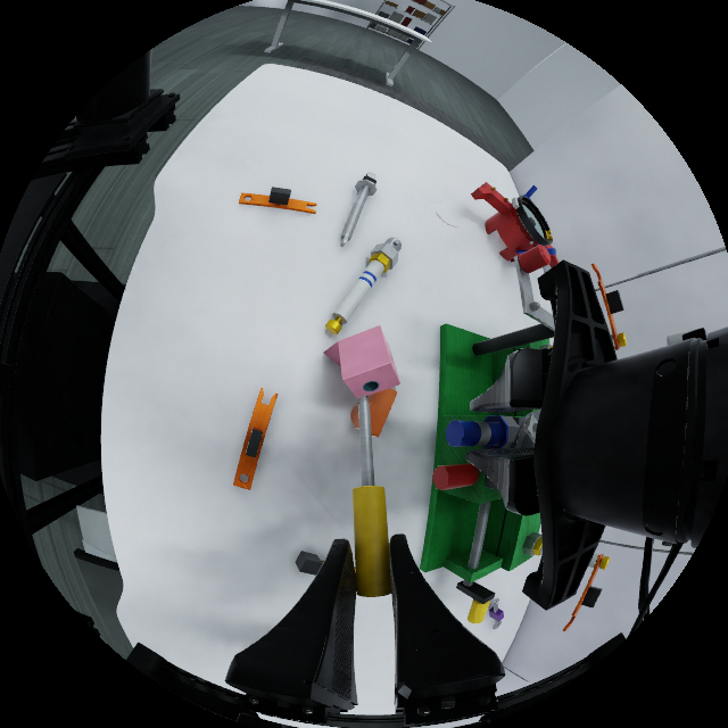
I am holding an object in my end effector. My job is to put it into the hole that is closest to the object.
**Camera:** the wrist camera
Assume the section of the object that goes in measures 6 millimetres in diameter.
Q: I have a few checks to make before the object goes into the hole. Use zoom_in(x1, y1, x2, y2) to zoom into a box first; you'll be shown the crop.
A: zoom_in(290, 360, 410, 480)
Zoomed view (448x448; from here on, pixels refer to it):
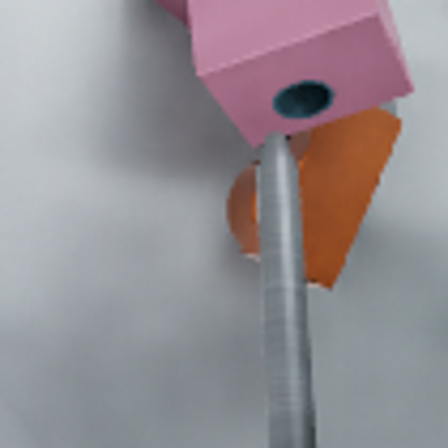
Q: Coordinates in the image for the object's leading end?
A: [275, 135]
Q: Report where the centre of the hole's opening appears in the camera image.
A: [303, 100]
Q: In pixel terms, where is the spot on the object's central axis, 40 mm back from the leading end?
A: [289, 398]
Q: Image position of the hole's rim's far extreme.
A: [306, 115]
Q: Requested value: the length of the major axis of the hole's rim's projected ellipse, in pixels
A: 54 px
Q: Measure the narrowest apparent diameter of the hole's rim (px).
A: 32 px
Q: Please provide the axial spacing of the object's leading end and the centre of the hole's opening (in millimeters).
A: 9.3 mm
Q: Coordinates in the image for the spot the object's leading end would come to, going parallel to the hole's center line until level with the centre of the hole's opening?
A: [266, 86]
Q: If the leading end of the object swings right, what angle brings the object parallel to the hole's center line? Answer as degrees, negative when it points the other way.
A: -5.9
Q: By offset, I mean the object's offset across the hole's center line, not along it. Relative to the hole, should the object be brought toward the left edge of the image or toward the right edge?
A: It should be brought toward the right edge.
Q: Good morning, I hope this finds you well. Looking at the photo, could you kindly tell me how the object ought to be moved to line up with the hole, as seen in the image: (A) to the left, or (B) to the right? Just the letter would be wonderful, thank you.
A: B
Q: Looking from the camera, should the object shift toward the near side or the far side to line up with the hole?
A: Far side
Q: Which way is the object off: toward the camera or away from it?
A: Toward the camera, 5.4 mm.
